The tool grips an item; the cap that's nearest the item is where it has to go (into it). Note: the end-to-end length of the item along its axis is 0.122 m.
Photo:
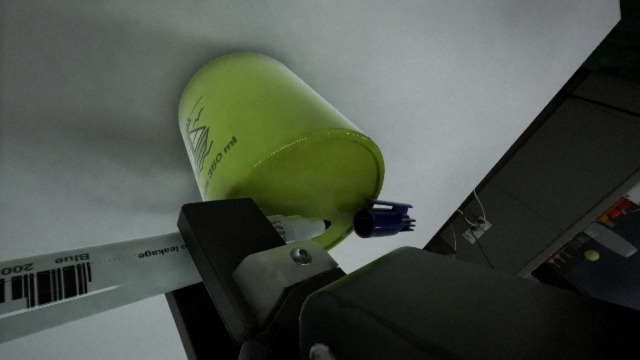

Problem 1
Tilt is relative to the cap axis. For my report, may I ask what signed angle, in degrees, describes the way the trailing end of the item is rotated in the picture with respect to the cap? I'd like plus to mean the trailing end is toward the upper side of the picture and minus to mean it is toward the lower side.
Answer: -8°
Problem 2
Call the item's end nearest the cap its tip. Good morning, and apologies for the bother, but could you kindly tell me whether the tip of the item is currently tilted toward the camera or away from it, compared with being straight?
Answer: Away
